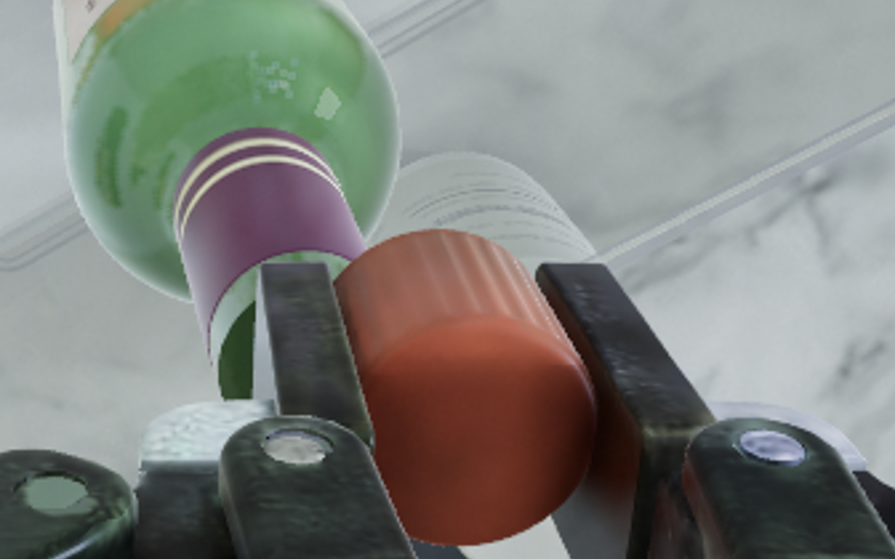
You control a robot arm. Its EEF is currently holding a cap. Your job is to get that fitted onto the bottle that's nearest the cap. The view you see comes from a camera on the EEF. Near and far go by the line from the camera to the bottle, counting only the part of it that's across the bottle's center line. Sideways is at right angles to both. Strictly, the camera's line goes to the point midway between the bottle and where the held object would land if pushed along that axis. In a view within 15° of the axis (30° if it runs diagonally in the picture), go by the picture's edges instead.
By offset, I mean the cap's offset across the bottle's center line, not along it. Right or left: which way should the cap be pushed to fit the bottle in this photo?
It should be pushed to the left.

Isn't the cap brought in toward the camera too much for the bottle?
Yes

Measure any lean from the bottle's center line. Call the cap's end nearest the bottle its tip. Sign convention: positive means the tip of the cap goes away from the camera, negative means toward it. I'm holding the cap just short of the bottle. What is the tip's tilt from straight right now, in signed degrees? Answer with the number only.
2

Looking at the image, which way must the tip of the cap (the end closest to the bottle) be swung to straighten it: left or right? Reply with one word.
left

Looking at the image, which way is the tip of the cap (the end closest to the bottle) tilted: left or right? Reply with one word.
right
